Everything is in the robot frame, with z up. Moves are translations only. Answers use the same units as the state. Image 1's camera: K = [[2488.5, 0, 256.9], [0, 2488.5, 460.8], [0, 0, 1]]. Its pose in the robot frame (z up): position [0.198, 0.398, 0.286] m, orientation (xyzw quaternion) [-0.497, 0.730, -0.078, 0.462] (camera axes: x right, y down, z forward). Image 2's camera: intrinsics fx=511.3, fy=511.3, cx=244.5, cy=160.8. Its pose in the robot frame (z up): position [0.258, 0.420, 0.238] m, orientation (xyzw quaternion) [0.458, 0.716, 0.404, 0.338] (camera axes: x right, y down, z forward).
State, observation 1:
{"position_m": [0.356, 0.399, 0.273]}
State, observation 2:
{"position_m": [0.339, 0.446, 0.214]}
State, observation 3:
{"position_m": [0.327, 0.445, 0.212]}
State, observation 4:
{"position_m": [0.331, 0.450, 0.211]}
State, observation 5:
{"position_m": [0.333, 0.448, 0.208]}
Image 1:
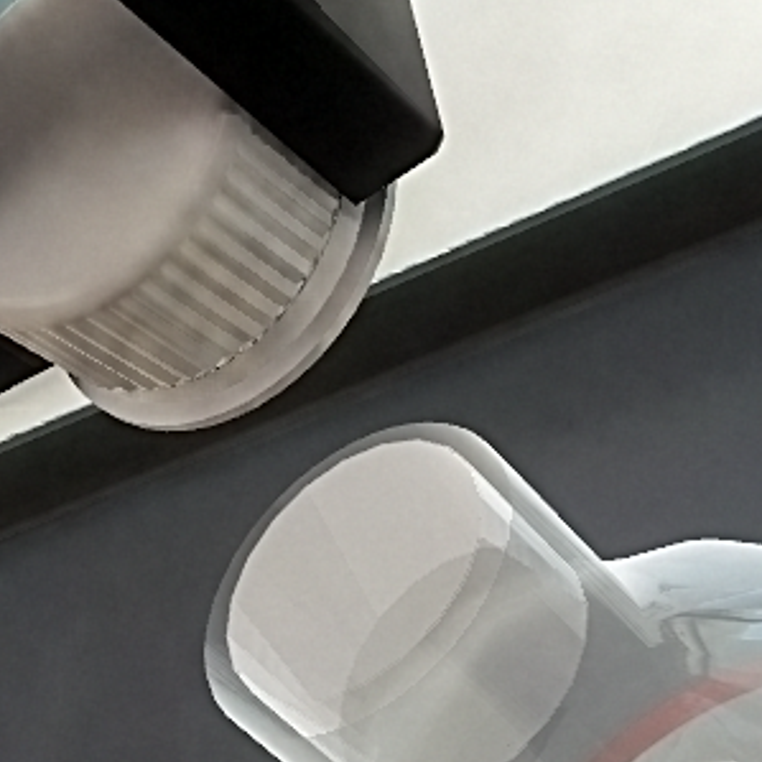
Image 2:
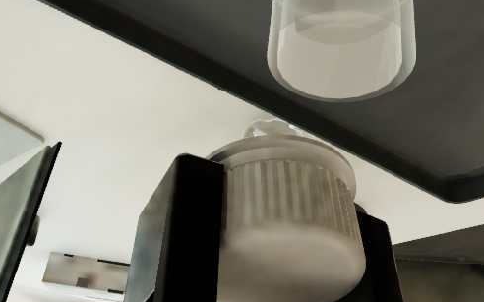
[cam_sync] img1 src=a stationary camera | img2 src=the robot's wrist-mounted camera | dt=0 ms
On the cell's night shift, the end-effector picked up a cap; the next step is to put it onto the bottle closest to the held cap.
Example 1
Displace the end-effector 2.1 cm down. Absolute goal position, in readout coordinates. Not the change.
[0.333, 0.448, 0.187]
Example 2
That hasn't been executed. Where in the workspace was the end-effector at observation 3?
[0.327, 0.445, 0.212]
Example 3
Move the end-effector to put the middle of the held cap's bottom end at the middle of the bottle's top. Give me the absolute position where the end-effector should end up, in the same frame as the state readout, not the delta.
[0.327, 0.456, 0.183]
